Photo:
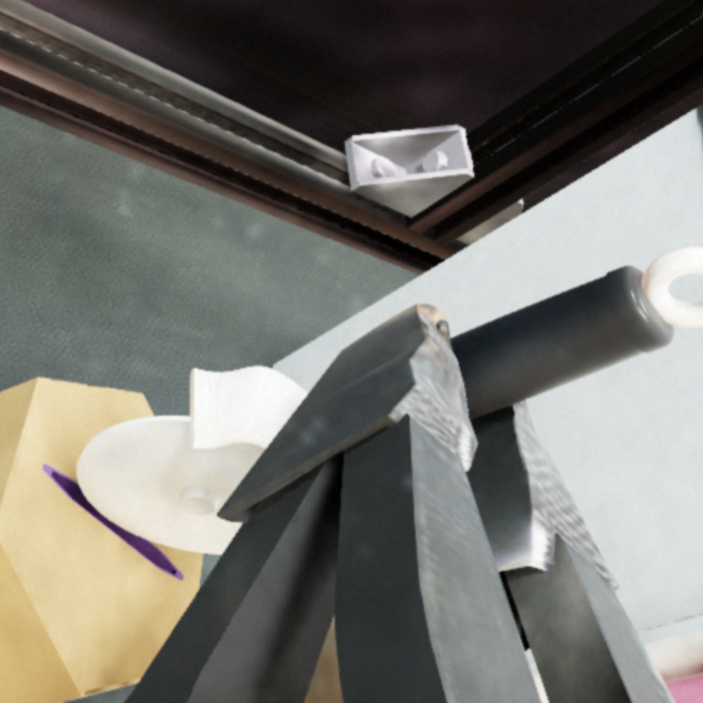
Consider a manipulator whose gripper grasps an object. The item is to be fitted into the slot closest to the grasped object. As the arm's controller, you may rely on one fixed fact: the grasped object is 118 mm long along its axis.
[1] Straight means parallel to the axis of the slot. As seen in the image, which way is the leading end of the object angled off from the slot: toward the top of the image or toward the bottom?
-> bottom
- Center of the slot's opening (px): [117, 525]
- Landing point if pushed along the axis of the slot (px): [109, 525]
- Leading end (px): [117, 522]
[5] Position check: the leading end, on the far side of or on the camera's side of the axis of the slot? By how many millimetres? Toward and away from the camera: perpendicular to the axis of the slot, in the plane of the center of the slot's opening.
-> Camera's side, 2.2 mm
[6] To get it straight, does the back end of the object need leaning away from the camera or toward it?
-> Away from the camera
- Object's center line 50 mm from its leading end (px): [331, 439]
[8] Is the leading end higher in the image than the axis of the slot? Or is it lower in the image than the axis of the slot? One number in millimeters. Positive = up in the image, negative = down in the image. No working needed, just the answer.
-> 0.5
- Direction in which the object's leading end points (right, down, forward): [-0.79, 0.40, 0.47]
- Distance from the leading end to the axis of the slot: 2.3 mm
